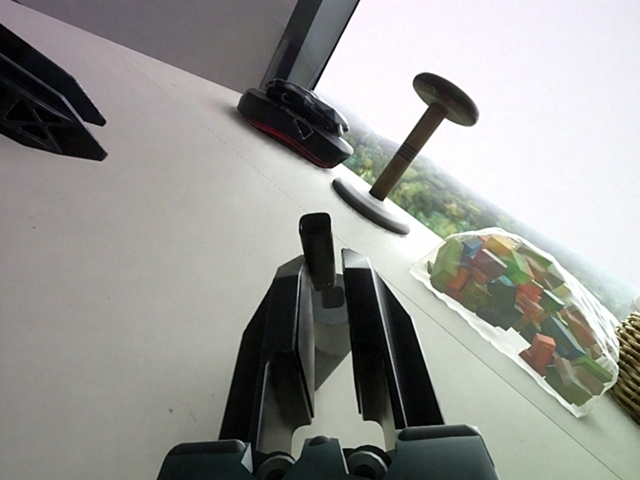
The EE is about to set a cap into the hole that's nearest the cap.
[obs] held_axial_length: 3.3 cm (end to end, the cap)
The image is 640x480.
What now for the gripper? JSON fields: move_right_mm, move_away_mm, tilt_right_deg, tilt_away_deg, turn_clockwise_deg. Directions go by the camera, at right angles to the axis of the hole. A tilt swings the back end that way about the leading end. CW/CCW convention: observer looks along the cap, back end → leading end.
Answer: {"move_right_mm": 2.7, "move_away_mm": 2.8, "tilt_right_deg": 1, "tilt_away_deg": 1, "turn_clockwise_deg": 0}
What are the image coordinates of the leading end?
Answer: [323, 281]
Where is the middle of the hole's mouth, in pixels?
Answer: [332, 297]
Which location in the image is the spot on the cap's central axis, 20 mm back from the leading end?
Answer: [319, 249]
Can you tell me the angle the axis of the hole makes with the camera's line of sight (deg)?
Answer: 31.4
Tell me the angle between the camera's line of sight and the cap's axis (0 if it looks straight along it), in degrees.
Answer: 33.5
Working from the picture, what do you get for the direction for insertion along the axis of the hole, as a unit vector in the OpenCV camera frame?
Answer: [0.08, 0.66, 0.74]
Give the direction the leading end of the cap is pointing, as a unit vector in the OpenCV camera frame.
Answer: [0.09, 0.65, 0.75]
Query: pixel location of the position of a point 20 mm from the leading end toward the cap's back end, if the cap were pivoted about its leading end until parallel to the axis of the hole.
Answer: [319, 249]
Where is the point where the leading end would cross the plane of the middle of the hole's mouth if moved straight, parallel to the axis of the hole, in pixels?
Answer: [326, 303]
